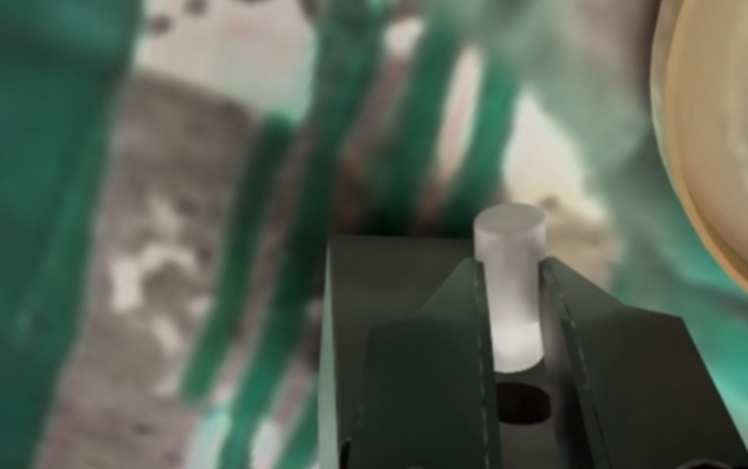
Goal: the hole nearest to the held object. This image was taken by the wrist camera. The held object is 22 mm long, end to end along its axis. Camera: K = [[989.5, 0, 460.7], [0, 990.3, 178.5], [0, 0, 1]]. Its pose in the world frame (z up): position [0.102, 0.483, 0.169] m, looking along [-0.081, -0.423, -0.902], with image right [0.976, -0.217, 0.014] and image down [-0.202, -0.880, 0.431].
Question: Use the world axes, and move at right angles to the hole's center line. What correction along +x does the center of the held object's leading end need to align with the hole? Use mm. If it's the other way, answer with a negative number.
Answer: +2.1
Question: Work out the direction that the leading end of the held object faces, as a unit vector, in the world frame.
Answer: [-0.13, -0.99, -0.01]
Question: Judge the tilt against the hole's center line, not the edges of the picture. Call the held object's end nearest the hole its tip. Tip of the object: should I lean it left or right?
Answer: Left.
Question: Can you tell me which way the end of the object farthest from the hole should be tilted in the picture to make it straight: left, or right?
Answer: Right
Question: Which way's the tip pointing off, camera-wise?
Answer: Away from the camera.
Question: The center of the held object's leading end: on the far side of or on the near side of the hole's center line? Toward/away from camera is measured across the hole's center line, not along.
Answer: Near side
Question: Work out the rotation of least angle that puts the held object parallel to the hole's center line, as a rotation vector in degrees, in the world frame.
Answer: [-1, 0, -11]
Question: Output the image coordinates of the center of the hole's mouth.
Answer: [515, 402]
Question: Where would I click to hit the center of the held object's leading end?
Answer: [511, 355]
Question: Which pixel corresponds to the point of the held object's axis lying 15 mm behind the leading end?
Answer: [504, 264]
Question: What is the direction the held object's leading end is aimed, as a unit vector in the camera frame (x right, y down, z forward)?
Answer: [0.08, 0.89, 0.44]
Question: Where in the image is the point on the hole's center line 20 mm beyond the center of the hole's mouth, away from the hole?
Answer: [535, 287]
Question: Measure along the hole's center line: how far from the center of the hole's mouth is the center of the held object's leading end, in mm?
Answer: 10.2 mm
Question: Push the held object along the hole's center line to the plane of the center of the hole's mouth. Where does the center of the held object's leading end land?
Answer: [501, 412]
